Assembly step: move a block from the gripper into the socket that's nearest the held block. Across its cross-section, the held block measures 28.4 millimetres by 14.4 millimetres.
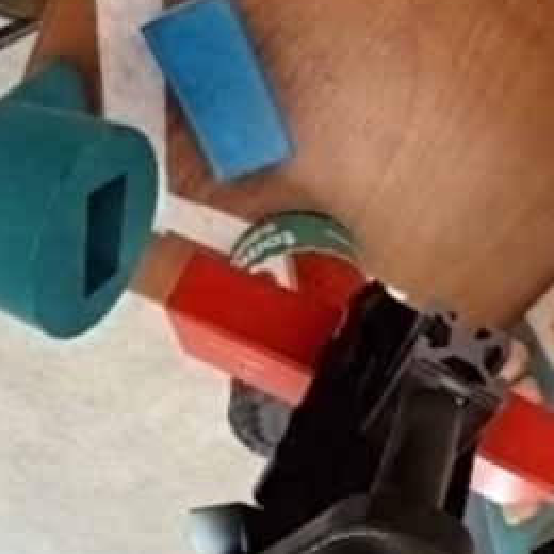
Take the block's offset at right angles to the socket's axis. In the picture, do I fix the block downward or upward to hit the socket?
Fix it upward in the picture.
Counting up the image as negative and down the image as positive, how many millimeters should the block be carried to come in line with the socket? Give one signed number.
-8 mm
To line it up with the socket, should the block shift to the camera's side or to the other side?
the other side
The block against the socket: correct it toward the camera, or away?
away
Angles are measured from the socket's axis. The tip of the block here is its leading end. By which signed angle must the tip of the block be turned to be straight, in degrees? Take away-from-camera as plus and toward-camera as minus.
-2°
